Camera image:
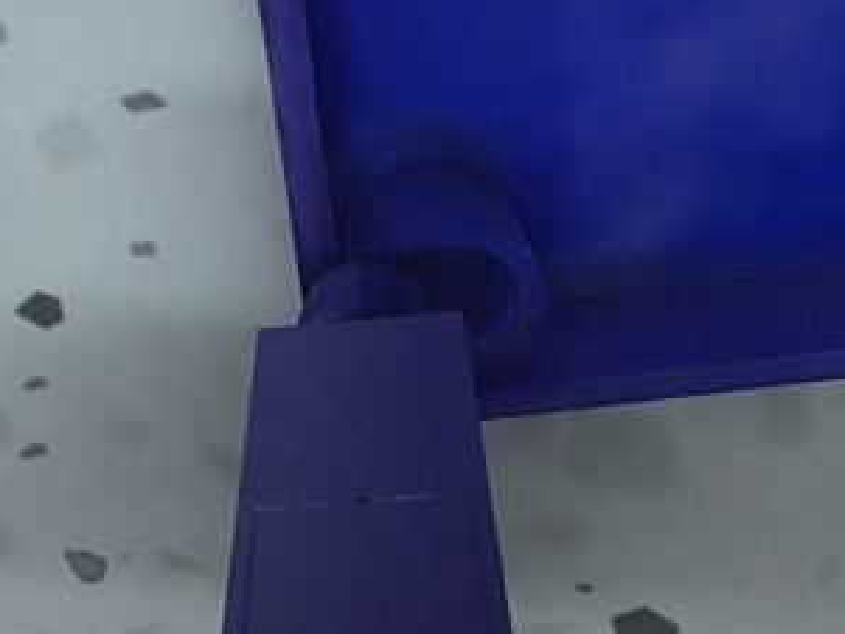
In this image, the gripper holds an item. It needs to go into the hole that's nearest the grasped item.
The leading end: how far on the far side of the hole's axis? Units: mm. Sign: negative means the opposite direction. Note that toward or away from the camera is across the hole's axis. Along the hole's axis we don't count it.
-3.7
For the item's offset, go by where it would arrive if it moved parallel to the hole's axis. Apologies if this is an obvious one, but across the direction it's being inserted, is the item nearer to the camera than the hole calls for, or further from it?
nearer
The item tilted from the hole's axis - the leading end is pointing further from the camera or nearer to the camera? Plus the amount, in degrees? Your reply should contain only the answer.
1° further
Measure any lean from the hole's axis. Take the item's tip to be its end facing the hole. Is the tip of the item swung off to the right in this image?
Yes.
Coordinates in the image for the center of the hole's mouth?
(449, 307)
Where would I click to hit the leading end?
(368, 308)
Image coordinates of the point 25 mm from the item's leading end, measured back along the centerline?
(370, 401)
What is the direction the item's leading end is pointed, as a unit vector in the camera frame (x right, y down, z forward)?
[0.03, -0.40, 0.92]
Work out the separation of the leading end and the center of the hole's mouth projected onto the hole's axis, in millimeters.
1.6
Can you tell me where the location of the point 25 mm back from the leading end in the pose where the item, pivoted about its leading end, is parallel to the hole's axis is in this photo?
(381, 401)
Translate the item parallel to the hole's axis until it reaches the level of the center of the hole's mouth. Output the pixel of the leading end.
(367, 303)
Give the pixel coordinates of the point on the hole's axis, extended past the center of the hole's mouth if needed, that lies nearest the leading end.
(450, 312)
